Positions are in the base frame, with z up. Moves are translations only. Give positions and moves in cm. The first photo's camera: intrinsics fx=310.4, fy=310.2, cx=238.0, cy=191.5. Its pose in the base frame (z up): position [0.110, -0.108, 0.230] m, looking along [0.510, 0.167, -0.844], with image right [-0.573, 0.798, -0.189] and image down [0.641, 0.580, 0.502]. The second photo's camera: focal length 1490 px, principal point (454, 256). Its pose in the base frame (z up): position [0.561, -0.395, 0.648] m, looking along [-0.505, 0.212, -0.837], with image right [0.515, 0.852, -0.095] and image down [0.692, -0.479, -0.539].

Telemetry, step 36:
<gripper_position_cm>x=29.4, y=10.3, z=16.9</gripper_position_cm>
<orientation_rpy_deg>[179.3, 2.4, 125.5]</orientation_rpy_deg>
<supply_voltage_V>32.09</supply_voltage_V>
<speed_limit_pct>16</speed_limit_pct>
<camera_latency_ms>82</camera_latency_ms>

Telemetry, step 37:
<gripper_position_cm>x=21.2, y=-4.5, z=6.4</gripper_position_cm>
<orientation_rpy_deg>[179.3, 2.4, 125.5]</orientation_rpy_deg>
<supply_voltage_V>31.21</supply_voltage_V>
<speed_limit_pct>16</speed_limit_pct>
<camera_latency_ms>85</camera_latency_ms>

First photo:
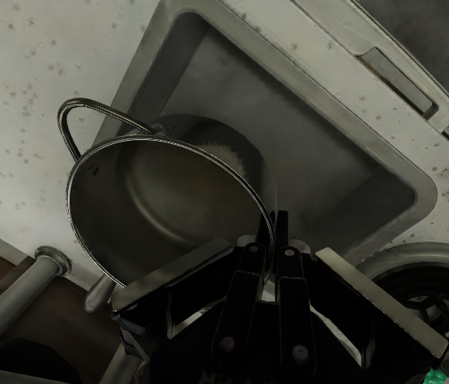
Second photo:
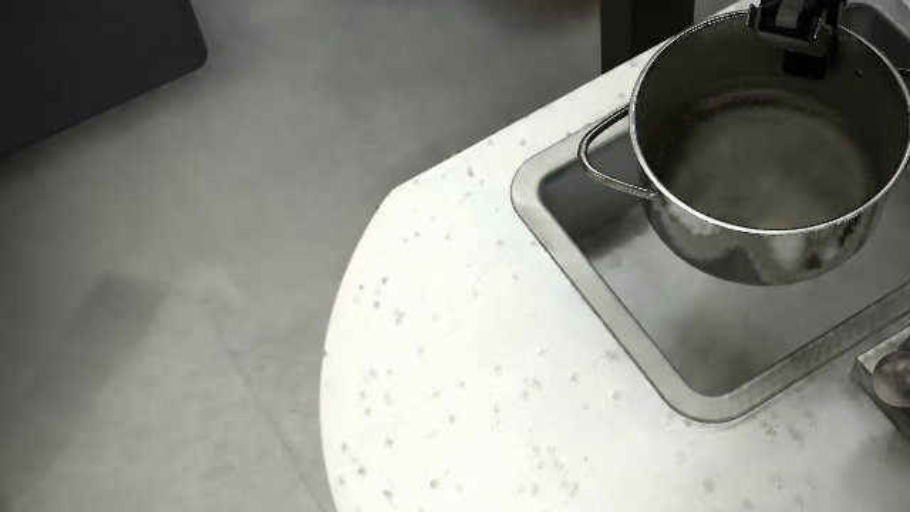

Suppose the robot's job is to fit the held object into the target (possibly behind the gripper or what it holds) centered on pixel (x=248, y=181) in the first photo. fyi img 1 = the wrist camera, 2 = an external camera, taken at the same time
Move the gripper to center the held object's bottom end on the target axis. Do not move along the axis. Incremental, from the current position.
x=-1.1, y=3.2, z=0.0
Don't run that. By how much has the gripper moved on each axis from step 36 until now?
x=-8.2, y=-14.8, z=-10.5
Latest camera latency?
85 ms
